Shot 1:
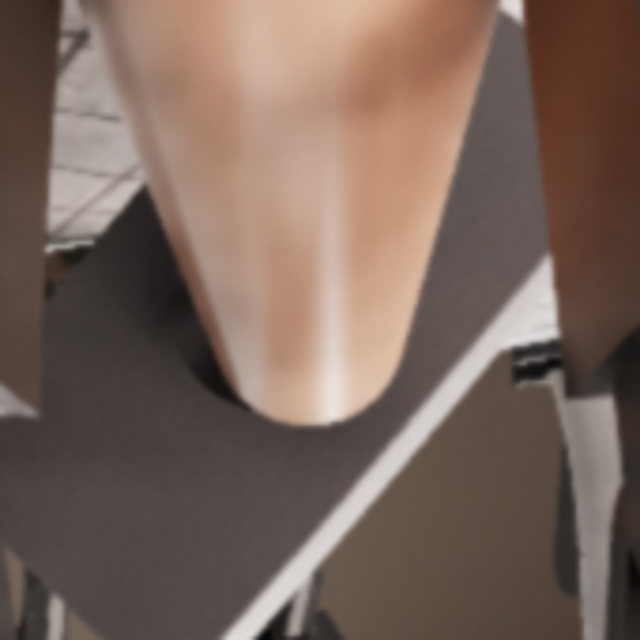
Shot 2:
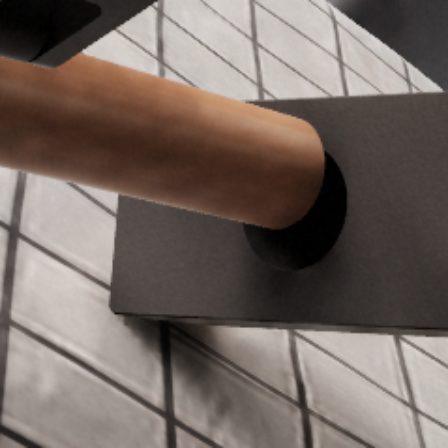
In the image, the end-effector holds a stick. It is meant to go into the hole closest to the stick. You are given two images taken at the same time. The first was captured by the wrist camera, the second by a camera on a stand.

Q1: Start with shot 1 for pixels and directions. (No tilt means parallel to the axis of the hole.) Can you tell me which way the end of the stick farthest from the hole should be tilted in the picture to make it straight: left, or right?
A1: Left
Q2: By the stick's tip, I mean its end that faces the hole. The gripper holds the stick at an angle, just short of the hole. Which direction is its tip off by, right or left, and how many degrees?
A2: Left, 9 degrees
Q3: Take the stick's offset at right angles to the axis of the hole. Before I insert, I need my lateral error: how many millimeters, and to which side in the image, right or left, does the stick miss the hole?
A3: 5.8 mm, right
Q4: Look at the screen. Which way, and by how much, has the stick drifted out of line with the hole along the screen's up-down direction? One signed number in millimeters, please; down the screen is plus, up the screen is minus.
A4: +4.1 mm
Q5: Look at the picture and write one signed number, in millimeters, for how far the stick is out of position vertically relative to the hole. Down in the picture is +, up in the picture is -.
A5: +4.1 mm
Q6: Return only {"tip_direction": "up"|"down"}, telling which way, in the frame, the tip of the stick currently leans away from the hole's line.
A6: {"tip_direction": "down"}
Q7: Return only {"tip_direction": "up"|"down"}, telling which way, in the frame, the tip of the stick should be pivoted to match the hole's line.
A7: {"tip_direction": "up"}
